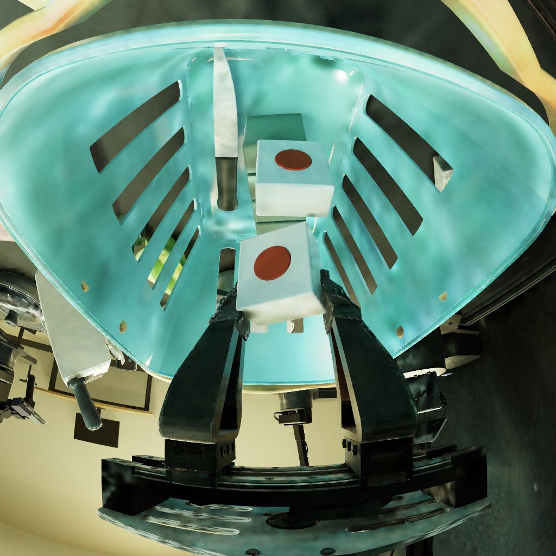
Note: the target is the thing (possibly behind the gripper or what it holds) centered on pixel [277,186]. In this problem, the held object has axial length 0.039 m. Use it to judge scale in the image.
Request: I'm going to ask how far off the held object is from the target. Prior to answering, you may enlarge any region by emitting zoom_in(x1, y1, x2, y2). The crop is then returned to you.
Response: zoom_in(190, 150, 400, 360)
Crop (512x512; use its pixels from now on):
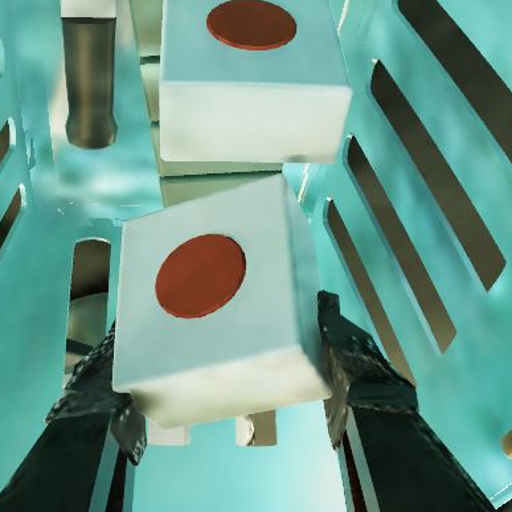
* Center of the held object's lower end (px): [219, 224]
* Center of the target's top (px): [214, 90]
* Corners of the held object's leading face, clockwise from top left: [121, 219], [283, 169], [314, 231], [165, 272]
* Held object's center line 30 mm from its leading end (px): [223, 351]
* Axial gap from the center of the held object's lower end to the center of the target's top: 44.3 mm
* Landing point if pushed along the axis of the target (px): [214, 88]
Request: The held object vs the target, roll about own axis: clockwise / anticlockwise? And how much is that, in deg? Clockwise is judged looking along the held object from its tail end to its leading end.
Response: Anticlockwise, 20°
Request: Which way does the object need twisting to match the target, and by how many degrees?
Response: Clockwise, 20°
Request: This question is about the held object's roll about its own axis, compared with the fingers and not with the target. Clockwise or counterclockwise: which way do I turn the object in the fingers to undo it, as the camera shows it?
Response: clockwise
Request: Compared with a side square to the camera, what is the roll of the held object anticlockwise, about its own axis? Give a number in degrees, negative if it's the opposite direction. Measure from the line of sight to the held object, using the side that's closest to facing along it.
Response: 22
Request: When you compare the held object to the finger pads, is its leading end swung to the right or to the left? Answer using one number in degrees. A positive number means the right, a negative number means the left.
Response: 0
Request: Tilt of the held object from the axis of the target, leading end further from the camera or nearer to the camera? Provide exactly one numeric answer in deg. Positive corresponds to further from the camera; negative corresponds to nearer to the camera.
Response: 1
